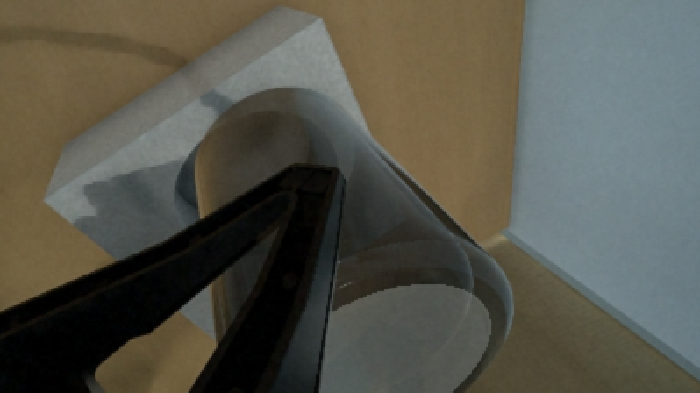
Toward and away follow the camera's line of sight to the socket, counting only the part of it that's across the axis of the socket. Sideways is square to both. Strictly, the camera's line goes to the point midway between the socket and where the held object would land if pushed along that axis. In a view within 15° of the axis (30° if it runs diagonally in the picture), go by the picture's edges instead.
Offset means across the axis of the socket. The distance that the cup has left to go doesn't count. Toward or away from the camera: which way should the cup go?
Away from the camera

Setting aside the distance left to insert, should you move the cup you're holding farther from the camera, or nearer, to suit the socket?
Farther

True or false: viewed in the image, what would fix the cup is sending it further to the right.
False

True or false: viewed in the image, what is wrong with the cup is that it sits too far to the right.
True

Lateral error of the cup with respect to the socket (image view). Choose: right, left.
Right

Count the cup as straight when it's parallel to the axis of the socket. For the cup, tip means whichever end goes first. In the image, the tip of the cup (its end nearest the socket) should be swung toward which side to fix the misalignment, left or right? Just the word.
left

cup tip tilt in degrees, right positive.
5.4
